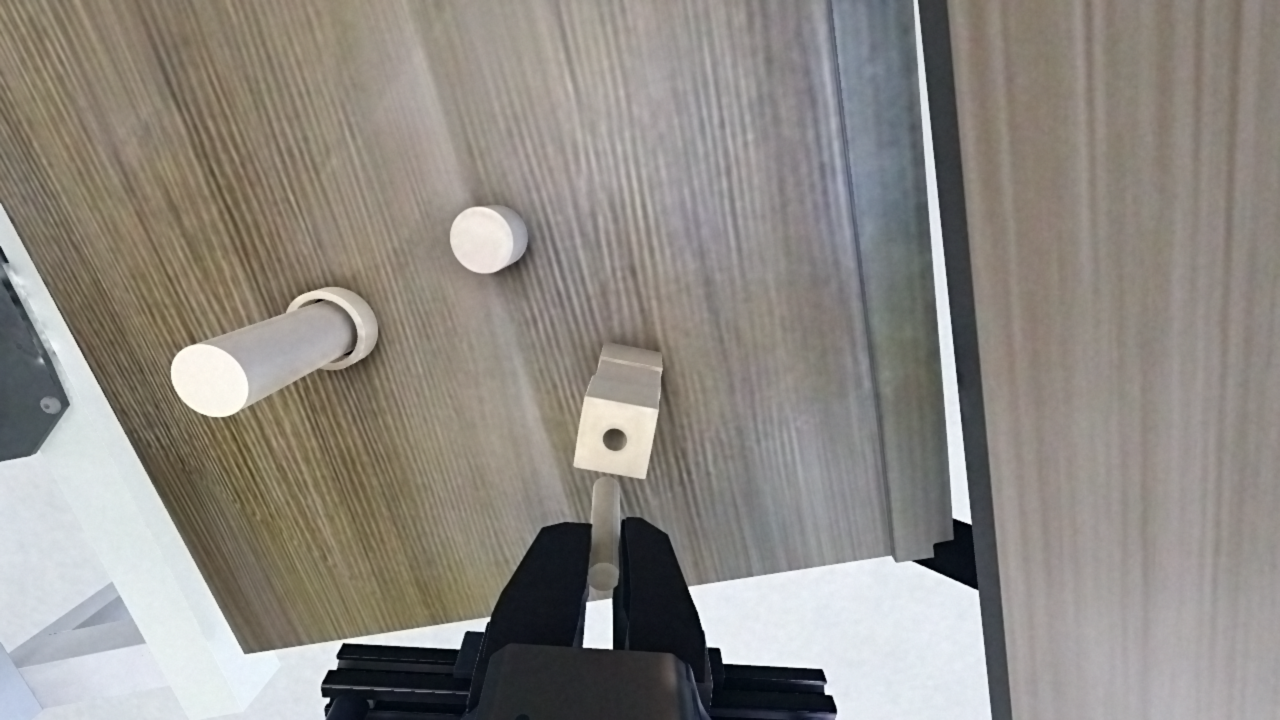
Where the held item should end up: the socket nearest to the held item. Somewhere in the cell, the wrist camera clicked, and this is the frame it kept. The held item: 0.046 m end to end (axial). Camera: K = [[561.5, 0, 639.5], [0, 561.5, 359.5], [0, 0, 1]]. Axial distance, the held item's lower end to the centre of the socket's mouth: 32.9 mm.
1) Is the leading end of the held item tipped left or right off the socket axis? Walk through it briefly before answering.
Leading end at (606, 487)
30 mm back along its center line: (604, 539)
If it were straight, that would be at (597, 541)
The difference has a component of 7.0 px right
At about 3.57 px/mm, that's 7.0 / 3.57 = 2.0 mm
Its back end leans asin(2.0 / 30) = 4° that way, so its leading end points left
Answer: left
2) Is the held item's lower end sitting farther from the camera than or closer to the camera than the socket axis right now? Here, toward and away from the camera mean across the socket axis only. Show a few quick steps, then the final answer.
Leading end at (606, 487), socket at (614, 439)
Gap along the axis ≈ 32.9 mm
Pushed straight in, it lands at (613, 444)
Its miss has a component of 4.8 px farther from the camera
Scale that way ≈ 2.36 px/mm
Offset = 4.8 / 2.36 = 2.0 mm
Answer: farther
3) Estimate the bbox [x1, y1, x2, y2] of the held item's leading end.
[593, 475, 619, 499]
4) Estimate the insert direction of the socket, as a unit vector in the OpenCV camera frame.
[0.03, -0.29, 0.96]
